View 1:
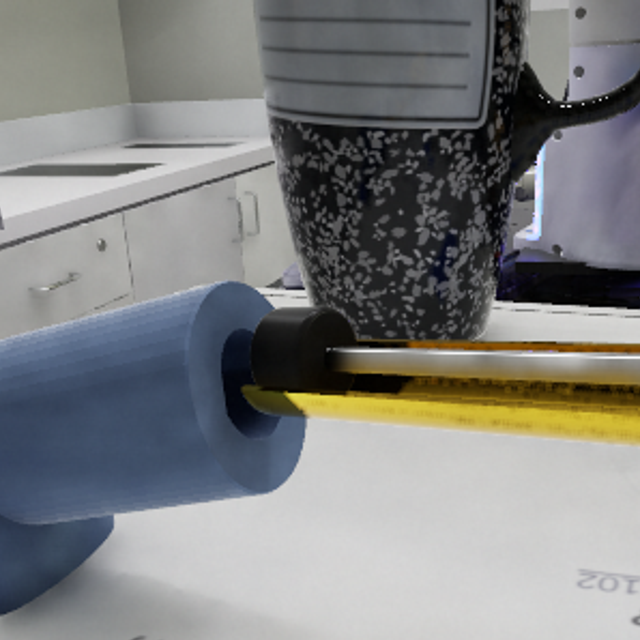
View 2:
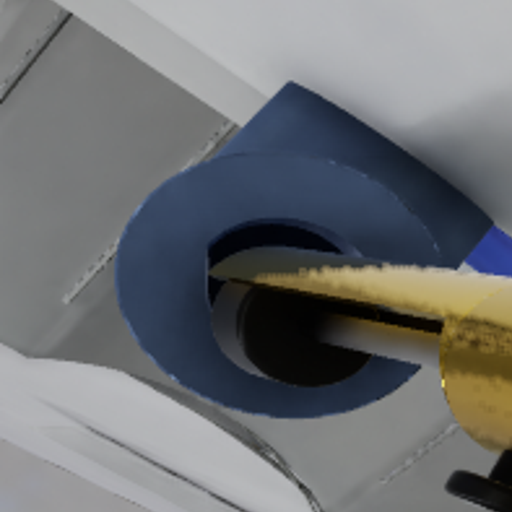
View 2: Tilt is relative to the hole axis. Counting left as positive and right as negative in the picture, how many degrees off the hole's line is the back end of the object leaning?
-16°
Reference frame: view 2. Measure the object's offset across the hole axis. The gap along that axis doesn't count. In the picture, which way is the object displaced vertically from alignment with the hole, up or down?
Down
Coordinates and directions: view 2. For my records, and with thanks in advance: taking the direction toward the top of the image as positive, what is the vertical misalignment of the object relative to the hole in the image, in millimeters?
-3.1 mm
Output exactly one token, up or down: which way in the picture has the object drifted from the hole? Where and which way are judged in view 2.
down
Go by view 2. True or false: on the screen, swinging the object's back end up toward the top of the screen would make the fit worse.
False
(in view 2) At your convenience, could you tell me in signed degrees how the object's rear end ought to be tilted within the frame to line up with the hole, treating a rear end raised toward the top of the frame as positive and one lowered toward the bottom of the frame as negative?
+4°
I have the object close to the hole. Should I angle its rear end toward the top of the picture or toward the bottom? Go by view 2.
Top
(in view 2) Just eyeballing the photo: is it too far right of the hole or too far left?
It's too far left.
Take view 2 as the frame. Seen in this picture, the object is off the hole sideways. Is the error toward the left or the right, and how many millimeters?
Toward the left, 1.3 mm
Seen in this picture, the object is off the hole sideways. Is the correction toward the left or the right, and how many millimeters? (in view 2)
Toward the right, 1.3 mm
